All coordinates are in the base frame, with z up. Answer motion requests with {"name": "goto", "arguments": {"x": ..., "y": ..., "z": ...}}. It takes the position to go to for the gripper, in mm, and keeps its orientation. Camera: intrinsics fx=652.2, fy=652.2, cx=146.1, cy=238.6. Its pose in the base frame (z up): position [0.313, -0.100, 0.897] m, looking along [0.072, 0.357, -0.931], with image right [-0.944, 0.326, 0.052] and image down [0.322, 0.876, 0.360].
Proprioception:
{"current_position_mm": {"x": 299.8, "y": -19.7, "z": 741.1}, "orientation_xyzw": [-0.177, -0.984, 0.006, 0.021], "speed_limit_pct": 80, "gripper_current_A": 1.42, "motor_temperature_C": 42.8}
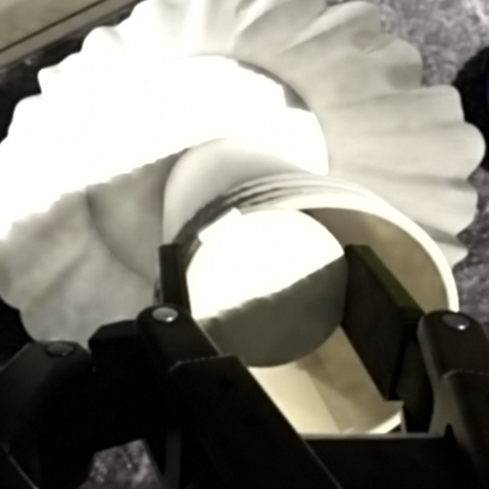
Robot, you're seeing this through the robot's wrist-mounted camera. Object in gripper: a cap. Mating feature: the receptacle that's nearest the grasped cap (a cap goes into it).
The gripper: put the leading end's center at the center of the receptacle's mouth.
{"name": "goto", "arguments": {"x": 291.1, "y": 4.1, "z": 737.9}}

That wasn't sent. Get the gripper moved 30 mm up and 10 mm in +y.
{"name": "goto", "arguments": {"x": 299.8, "y": -9.7, "z": 771.1}}
